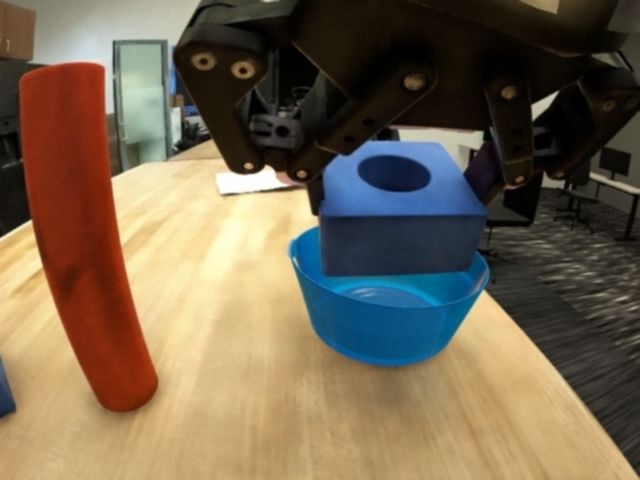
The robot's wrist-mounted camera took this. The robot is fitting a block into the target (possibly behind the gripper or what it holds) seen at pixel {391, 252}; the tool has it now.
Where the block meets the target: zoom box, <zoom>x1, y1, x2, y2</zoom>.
<zoom>220, 70, 590, 440</zoom>
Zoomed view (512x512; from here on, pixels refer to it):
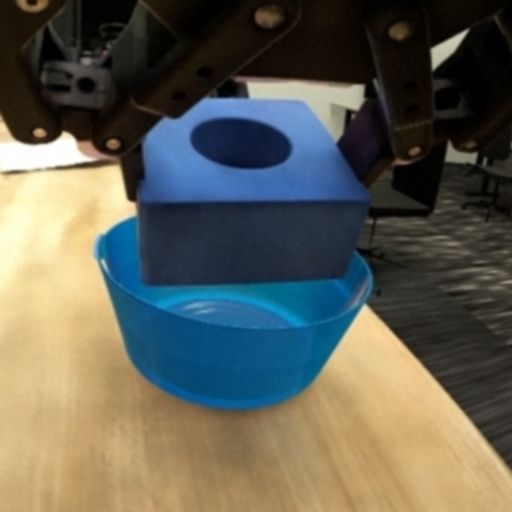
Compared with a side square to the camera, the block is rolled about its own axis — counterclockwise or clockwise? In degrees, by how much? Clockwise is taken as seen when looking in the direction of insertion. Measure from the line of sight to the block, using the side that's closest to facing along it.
counterclockwise, 14 degrees
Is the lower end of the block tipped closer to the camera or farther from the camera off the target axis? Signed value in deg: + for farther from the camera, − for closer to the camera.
18
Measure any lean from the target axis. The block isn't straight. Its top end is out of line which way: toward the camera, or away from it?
toward
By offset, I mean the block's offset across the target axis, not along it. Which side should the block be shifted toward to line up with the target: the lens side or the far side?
the far side
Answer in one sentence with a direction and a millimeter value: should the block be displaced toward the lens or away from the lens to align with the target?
It should be displaced 3 mm away from the lens.
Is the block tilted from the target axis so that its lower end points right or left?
left
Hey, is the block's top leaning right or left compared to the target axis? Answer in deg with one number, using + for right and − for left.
2
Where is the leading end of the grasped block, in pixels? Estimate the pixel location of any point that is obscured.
[230, 218]
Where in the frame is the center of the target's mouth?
[237, 252]
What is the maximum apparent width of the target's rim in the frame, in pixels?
267 px
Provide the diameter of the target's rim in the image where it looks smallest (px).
115 px
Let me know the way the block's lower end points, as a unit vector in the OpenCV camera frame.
[0.02, 0.76, 0.65]
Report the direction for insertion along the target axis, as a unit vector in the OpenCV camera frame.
[-0.02, 0.92, 0.38]
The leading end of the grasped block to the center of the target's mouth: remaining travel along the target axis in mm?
16 mm
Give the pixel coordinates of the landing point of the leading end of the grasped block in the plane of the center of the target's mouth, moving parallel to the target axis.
[226, 254]
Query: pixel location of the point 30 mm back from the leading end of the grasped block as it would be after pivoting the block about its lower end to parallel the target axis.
[236, 146]
